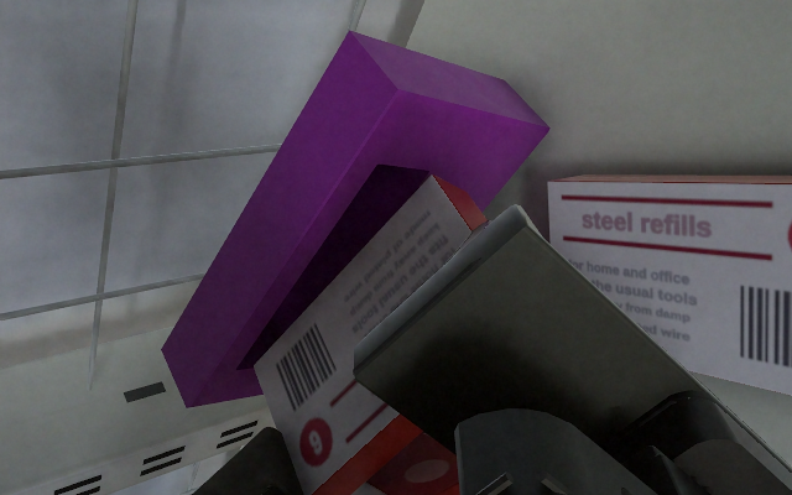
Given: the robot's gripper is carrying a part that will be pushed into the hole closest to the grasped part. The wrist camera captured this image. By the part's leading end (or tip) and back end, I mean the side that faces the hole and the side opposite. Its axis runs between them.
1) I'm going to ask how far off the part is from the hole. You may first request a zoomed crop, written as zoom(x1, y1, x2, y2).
zoom(170, 0, 630, 460)
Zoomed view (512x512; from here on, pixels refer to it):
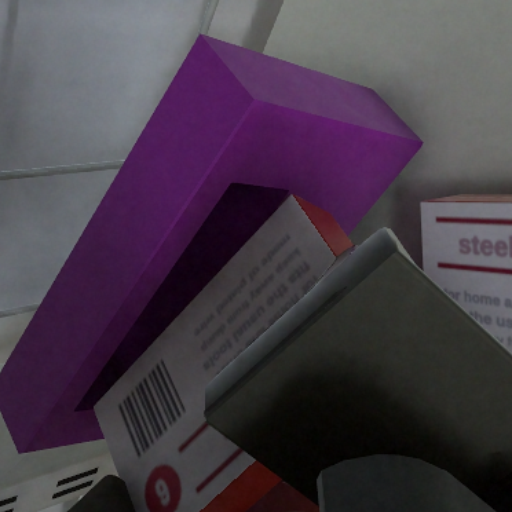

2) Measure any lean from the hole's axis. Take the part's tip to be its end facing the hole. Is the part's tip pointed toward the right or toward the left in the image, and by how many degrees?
Toward the right, 4°

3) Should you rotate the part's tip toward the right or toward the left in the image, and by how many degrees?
Toward the left, 4°

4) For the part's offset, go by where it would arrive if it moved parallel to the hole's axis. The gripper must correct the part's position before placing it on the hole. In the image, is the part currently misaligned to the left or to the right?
To the right

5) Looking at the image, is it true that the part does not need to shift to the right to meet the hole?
Yes

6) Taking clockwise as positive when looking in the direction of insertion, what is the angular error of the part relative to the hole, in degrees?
10°

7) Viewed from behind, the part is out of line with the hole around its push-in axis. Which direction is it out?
Clockwise

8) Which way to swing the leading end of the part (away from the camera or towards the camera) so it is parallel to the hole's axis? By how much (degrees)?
7° towards

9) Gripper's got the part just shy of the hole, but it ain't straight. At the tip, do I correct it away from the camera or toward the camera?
Toward

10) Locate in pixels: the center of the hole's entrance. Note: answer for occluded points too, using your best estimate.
(174, 308)

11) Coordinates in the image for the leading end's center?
(206, 313)

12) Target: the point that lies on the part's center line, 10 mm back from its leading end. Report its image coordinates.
(225, 349)

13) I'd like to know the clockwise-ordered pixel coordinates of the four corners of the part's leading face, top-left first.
(291, 192), (330, 212), (136, 412), (91, 406)

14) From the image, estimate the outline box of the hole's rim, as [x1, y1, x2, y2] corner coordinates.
[72, 182, 289, 412]

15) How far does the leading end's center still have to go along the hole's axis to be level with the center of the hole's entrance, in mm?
4.9 mm

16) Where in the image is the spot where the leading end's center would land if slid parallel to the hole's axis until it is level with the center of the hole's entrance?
(195, 296)

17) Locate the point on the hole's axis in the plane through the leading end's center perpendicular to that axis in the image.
(184, 325)

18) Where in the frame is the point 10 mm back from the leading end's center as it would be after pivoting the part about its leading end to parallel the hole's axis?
(229, 350)
